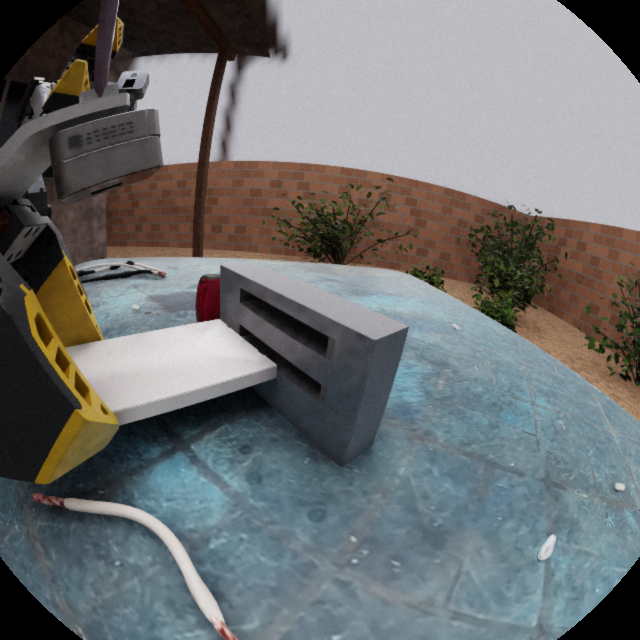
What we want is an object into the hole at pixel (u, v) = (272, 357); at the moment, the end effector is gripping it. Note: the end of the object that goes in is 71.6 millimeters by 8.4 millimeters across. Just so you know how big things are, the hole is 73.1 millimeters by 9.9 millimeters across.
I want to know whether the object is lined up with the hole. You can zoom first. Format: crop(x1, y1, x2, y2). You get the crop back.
crop(70, 200, 400, 530)
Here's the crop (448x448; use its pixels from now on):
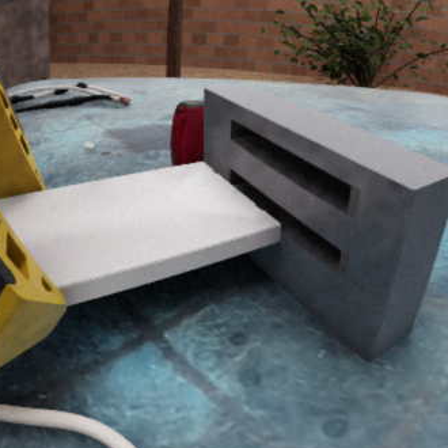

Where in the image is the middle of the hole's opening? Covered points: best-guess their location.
(274, 213)

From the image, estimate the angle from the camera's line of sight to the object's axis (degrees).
63 deg

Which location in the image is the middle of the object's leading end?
(236, 195)

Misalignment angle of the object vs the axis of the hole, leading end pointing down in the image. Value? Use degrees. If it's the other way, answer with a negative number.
+1

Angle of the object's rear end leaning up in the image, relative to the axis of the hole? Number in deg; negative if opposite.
+1

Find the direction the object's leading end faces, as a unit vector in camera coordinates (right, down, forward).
[0.71, -0.15, 0.69]

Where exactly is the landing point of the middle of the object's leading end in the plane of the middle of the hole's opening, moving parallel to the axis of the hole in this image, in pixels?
(236, 195)

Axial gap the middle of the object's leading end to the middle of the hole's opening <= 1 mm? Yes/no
yes

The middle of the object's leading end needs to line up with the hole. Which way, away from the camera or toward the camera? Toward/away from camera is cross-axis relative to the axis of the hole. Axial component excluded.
toward

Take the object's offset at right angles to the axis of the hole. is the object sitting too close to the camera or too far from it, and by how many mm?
too far from the camera, 28.7 mm

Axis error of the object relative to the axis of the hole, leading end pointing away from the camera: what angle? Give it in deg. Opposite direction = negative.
+2

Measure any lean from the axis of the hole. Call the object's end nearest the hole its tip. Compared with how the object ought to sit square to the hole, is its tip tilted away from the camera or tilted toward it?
Away from the camera
